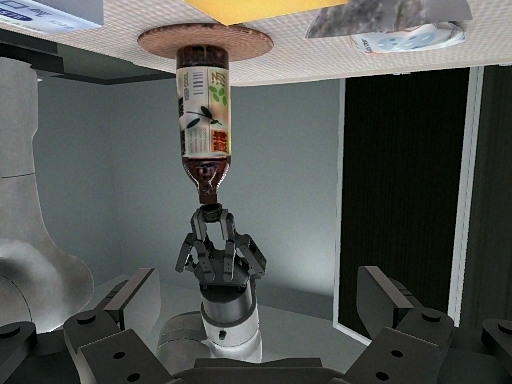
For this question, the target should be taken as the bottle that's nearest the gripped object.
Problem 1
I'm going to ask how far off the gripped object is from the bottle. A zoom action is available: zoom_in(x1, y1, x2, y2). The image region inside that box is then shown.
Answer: zoom_in(150, 160, 250, 260)
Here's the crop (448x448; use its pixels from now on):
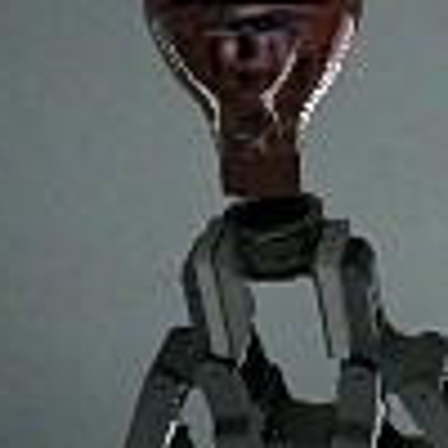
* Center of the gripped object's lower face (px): (272, 211)
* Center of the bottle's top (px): (260, 190)
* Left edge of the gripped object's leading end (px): (221, 217)
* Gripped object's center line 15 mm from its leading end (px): (279, 257)
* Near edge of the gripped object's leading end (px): (274, 233)
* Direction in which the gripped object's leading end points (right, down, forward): [-0.07, -0.92, -0.38]
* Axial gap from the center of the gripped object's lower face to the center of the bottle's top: 6.6 mm
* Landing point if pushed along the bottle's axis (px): (271, 189)
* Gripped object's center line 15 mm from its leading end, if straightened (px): (274, 261)
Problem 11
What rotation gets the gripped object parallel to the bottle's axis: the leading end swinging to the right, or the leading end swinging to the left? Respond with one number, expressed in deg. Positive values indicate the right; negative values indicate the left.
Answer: +5
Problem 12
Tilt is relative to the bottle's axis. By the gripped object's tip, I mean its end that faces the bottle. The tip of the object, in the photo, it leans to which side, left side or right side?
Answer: left
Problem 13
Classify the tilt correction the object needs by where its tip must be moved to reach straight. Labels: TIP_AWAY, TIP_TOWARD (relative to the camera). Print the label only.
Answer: TIP_AWAY
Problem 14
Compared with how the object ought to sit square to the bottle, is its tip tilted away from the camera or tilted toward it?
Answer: Toward it
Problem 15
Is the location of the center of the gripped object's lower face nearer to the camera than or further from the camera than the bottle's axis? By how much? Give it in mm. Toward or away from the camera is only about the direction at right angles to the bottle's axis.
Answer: Hard to tell from this view: somewhere between 4.0 mm nearer and 24.0 mm further. A closer look or another angle would help.
